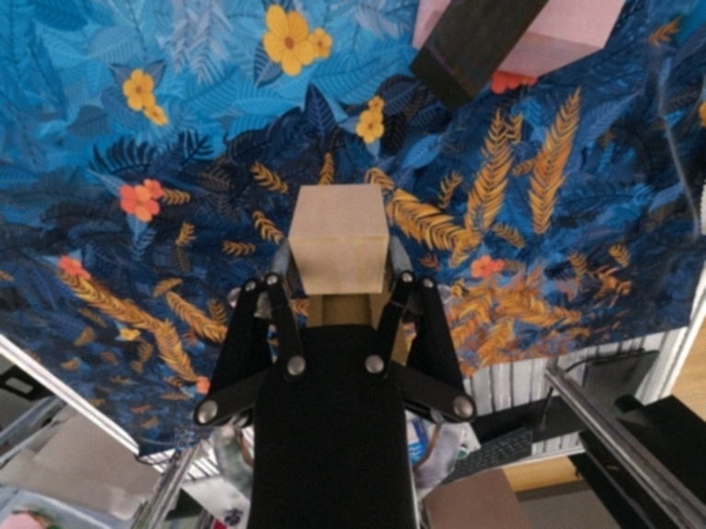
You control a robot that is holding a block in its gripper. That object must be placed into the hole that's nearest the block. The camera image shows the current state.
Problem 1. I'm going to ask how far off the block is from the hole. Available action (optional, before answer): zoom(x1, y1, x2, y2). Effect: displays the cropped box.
zoom(230, 180, 430, 380)
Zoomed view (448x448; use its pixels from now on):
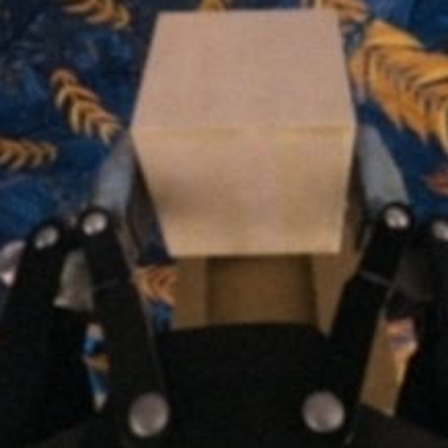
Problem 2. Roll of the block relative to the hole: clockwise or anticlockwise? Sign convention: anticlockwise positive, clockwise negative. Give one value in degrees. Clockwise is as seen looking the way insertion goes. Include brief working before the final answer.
Across its leading end, its midline runs from [178, 193] to [331, 189]
Matched to the hole, that would run from [178, 195] to [331, 188]
So it's rolled about 2° clockwise
Answer: -2
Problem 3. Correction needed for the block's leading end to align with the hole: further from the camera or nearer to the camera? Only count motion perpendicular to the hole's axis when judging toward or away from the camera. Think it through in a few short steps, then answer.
Leading end at [254, 191], hole at [260, 296]
Gap along the axis ≈ 94.3 mm
Pushed straight in, it lands at [262, 306]
Its miss has a component of 10.0 px nearer to the camera
Scale that way ≈ 1.7 px/mm
Offset = 10.0 / 1.7 = 5.9 mm
Answer: Further
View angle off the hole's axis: 29°
